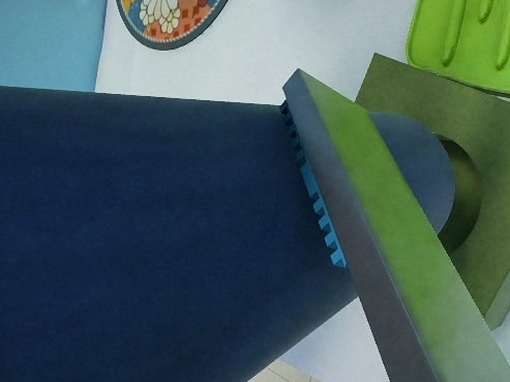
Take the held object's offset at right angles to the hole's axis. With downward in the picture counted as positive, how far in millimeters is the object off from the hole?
-3.7 mm
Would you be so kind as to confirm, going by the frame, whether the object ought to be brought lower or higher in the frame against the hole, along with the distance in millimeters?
Lower, 3.7 mm
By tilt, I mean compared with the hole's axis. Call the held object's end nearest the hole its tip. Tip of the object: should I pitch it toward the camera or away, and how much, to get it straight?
Toward, 9°
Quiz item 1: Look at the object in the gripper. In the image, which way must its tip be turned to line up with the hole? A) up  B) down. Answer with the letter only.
B
